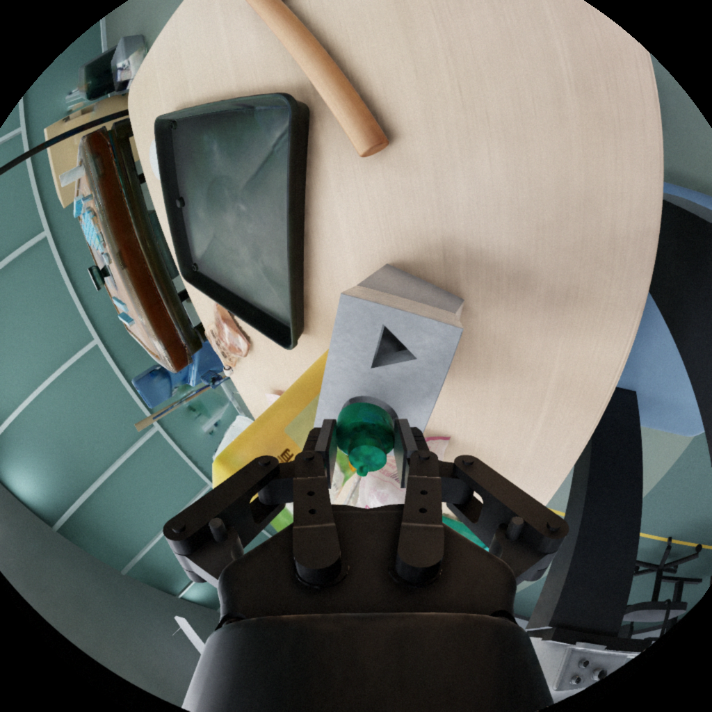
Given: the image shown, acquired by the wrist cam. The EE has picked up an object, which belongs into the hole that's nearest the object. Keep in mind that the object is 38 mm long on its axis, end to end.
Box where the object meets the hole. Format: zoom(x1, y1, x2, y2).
zoom(290, 330, 430, 470)
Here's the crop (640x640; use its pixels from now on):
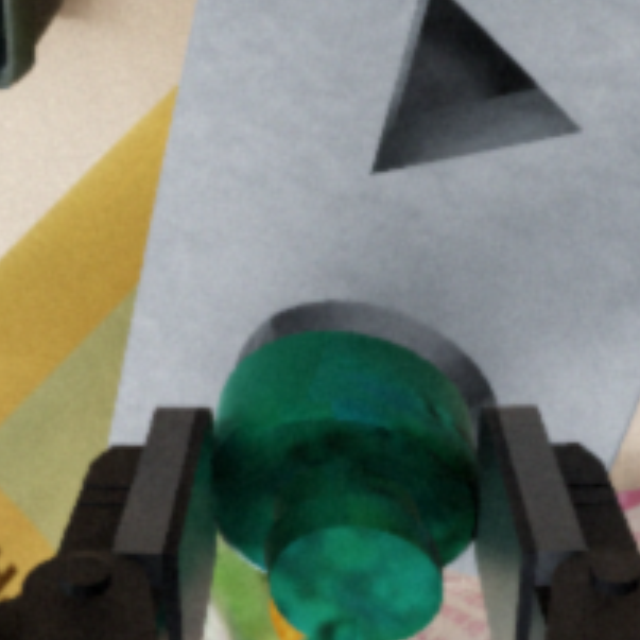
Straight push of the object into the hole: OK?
No. Swing the object's tail end 12 degrees left and 5 degrees away from the camera, pivoting on its leading end. Shift the object 1.8 mm right and 4.8 mm away from the camera. Then push it straight in.
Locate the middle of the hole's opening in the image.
(365, 405)
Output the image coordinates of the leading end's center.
(344, 426)
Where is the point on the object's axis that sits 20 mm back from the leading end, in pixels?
(350, 509)
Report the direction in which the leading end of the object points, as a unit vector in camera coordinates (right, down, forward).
[-0.01, -0.31, 0.95]
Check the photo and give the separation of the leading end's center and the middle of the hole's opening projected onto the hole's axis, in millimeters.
13.9
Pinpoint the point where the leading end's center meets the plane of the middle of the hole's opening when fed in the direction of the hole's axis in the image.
(363, 375)
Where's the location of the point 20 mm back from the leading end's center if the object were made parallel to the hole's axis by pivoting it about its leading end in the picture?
(314, 512)
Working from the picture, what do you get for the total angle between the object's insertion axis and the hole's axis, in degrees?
13
